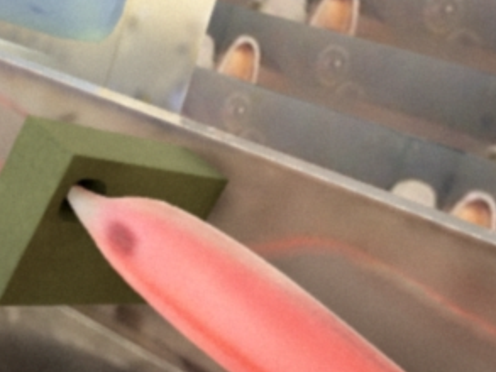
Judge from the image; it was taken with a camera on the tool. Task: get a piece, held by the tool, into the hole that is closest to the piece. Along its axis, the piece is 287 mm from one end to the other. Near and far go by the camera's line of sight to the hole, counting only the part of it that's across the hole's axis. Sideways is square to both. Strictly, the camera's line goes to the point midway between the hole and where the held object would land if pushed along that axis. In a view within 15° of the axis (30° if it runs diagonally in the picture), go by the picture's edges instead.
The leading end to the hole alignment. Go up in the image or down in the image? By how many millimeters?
0.0 mm
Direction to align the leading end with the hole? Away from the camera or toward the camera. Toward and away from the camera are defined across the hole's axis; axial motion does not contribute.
Away
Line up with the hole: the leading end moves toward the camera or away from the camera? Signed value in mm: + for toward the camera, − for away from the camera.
-6.6
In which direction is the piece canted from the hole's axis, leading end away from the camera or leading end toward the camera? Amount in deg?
Away, 2.4°
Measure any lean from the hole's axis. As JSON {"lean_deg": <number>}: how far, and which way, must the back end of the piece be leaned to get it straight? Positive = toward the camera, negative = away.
{"lean_deg": -2.4}
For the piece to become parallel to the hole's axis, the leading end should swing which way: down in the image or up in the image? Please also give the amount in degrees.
Up, 3.5°
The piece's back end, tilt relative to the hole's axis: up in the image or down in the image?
Up
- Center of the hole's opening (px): [82, 201]
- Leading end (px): [74, 193]
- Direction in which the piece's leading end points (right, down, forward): [-0.67, -0.52, 0.54]
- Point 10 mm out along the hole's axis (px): [107, 222]
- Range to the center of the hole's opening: 24.8 cm
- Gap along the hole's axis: 1.2 mm
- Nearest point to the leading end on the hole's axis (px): [85, 203]
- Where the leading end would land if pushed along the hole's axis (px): [71, 190]
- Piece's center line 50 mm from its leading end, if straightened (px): [209, 313]
